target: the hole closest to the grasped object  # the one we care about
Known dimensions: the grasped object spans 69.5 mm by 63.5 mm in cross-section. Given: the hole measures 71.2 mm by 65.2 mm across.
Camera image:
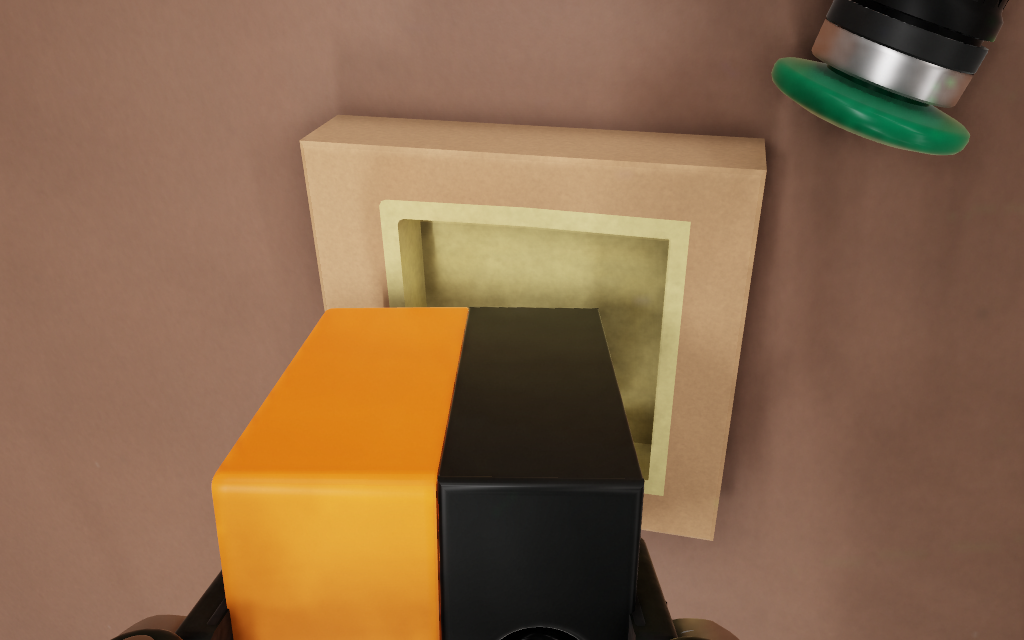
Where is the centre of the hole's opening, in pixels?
(529, 355)

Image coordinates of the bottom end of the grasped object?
(464, 436)

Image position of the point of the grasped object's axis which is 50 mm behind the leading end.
(446, 560)

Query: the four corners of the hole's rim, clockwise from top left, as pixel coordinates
(396, 215), (669, 238), (648, 481), (418, 447)

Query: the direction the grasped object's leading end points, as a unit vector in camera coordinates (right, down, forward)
[0.01, -0.34, 0.94]

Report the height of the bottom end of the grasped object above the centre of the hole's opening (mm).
18.7 mm

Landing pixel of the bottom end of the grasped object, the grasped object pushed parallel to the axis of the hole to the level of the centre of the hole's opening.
(484, 393)

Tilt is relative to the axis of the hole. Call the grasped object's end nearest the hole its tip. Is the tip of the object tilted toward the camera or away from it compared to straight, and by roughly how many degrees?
Away from the camera, 14.2°

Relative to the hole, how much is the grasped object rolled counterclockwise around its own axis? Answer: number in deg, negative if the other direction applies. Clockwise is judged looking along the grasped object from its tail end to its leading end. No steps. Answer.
-0.2

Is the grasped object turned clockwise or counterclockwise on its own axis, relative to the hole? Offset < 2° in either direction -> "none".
none

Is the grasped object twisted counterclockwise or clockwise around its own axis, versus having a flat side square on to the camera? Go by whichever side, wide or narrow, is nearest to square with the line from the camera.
Counterclockwise

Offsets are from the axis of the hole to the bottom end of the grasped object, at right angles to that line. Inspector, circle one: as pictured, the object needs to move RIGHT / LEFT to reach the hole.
Right

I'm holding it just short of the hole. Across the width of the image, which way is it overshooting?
To the left.

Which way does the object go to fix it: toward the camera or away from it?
Toward the camera, 17.3 mm.

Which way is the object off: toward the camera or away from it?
Away from the camera, 17.3 mm.

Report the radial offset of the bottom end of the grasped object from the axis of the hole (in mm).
18.5 mm
